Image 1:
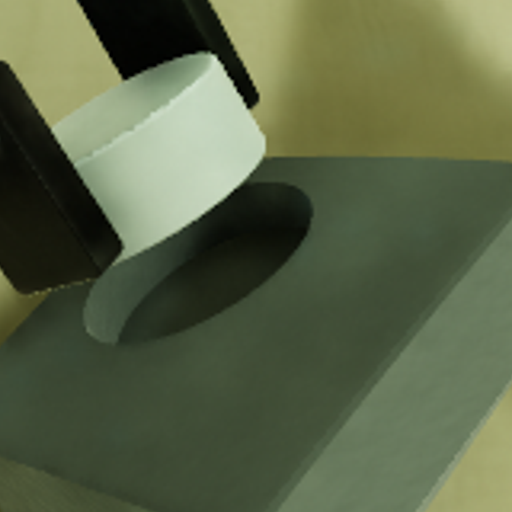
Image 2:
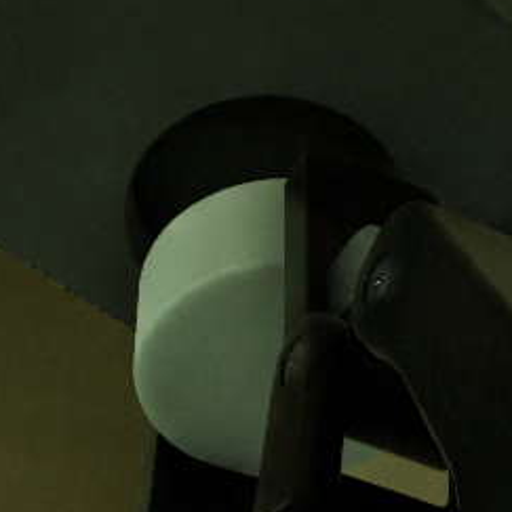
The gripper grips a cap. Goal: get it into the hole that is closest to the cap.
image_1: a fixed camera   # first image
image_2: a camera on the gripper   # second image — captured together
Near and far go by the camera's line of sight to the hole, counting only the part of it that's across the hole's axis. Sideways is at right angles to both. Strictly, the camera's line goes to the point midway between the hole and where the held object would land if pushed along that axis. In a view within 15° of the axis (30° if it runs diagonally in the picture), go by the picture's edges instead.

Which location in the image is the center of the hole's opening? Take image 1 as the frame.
[193, 256]

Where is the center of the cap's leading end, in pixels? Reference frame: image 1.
[154, 200]

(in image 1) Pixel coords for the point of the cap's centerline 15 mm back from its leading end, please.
[109, 133]

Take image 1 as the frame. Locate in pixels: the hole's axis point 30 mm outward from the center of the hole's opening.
[107, 122]

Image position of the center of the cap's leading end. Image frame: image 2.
[283, 293]

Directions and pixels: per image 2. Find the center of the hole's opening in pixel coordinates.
[266, 222]

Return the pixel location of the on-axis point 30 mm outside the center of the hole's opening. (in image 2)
[264, 341]

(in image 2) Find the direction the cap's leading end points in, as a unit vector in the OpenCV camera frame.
[-0.02, -0.59, 0.81]

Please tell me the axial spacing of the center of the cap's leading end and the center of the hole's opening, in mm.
10.7 mm

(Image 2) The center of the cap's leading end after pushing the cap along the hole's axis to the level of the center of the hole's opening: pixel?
[283, 254]

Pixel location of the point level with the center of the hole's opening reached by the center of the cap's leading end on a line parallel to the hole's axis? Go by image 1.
[182, 244]

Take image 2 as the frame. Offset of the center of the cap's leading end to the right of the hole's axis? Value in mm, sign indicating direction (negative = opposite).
2.8

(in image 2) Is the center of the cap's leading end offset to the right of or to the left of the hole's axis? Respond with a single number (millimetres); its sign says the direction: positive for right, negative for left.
2.8

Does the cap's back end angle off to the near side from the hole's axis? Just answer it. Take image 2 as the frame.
No

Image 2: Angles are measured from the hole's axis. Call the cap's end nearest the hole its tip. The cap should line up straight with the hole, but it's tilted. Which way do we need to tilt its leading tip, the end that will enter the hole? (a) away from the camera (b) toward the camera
a

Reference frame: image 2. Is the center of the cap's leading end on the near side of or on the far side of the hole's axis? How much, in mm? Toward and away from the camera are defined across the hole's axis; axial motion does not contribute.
Far side, 6.2 mm

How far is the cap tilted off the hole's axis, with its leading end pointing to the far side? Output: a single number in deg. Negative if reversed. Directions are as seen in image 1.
-5

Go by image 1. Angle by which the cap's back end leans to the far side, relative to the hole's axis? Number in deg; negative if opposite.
5
